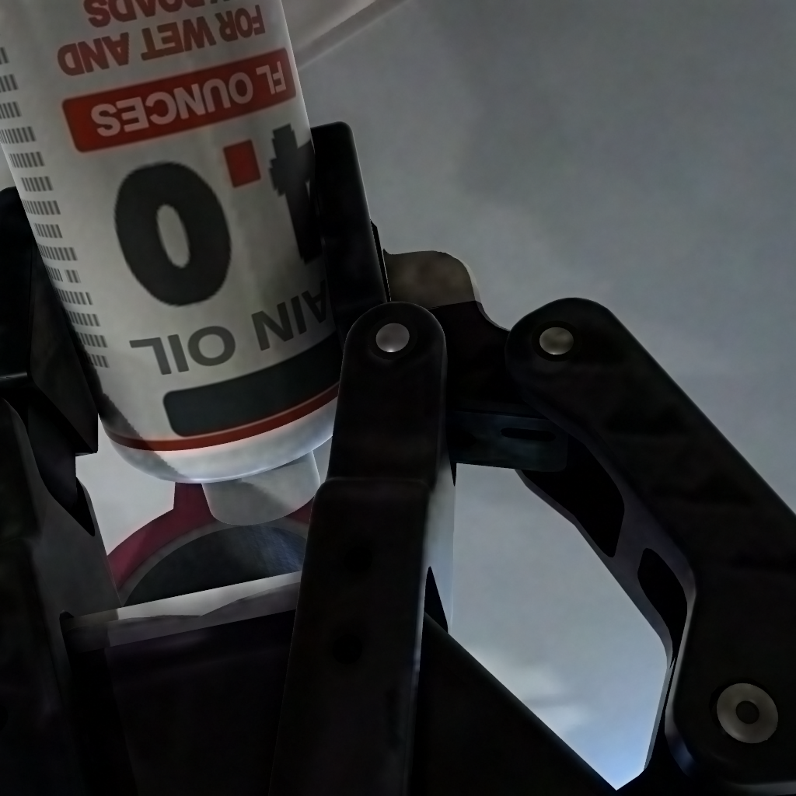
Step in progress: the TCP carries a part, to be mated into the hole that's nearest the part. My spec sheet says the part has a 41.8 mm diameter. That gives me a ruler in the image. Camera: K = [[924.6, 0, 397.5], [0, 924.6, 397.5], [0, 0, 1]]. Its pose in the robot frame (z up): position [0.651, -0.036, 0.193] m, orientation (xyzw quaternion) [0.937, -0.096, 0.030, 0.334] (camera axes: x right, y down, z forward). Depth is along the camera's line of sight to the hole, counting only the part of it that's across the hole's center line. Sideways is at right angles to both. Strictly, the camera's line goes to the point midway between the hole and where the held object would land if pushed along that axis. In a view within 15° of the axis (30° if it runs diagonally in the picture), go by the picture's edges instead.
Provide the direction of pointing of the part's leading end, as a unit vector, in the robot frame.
[0.00, -0.96, 0.26]

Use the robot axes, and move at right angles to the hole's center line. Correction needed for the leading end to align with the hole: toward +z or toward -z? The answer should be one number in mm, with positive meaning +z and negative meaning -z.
-0.7

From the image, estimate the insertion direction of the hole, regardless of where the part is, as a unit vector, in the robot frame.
[0.00, -1.00, 0.00]

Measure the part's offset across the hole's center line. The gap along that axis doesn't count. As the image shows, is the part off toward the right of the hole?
Yes

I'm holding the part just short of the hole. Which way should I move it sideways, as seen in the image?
Left.

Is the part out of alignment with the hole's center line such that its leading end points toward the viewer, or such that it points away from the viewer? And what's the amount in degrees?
15° toward

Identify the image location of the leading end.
[265, 494]

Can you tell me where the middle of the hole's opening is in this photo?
[225, 610]

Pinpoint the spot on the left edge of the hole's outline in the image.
[116, 659]

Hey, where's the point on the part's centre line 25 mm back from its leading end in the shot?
[226, 359]

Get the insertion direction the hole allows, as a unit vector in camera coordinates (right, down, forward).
[0.16, 0.76, 0.63]

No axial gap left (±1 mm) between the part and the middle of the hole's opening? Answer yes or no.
no

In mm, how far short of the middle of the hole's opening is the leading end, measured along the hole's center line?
28.1 mm

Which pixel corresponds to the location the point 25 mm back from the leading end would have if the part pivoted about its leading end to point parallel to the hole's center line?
[224, 380]

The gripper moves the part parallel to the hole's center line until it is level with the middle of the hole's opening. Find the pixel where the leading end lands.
[302, 598]

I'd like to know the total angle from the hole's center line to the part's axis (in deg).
15
